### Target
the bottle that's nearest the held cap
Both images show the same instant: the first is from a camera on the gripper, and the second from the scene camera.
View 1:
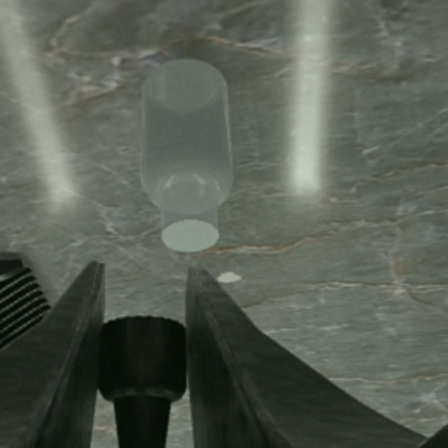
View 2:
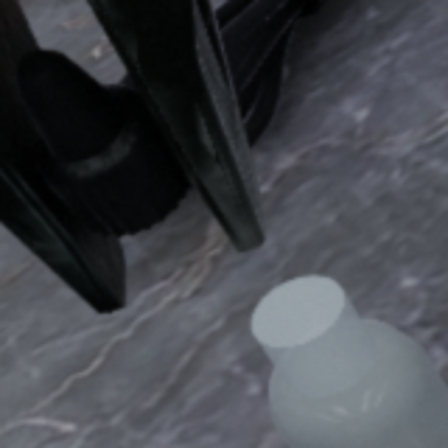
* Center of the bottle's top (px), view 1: (190, 236)
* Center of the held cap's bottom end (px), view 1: (142, 328)
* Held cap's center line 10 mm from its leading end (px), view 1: (142, 385)
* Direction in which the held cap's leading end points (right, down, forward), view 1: [0.00, -0.86, 0.50]
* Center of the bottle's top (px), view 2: (296, 311)
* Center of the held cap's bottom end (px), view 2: (134, 185)
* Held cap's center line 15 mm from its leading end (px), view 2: (76, 116)
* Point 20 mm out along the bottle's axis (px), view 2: (223, 202)
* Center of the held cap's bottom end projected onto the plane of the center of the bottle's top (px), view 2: (220, 308)
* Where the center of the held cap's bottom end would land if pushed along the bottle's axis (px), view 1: (144, 220)
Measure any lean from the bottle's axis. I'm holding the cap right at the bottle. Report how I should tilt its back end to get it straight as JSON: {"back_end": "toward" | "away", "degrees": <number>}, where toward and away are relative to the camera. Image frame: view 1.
{"back_end": "toward", "degrees": 11}
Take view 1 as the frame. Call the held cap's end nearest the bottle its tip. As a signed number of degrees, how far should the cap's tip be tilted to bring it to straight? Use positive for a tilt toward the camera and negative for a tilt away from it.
-11°
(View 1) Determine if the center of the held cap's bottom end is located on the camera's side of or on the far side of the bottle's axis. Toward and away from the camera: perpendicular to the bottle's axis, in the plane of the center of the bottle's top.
Camera's side
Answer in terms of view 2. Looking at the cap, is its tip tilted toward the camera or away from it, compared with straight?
away
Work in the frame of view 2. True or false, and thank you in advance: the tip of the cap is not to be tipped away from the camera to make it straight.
True
